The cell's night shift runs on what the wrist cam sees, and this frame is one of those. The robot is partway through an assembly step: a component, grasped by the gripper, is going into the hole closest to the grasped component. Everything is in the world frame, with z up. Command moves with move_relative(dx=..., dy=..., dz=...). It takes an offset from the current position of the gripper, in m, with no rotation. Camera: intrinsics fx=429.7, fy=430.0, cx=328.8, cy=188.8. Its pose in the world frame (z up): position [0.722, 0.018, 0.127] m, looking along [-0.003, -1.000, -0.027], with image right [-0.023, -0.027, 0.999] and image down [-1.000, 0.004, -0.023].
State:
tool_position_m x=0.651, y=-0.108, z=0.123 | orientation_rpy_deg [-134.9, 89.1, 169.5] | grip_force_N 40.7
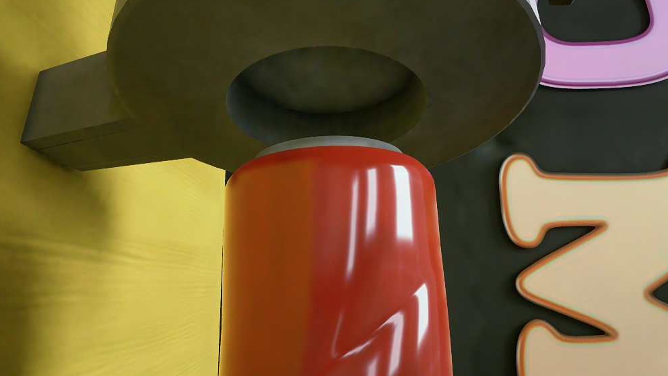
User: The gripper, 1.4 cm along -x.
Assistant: move_relative(dx=-0.014, dy=0.000, dz=0.000)
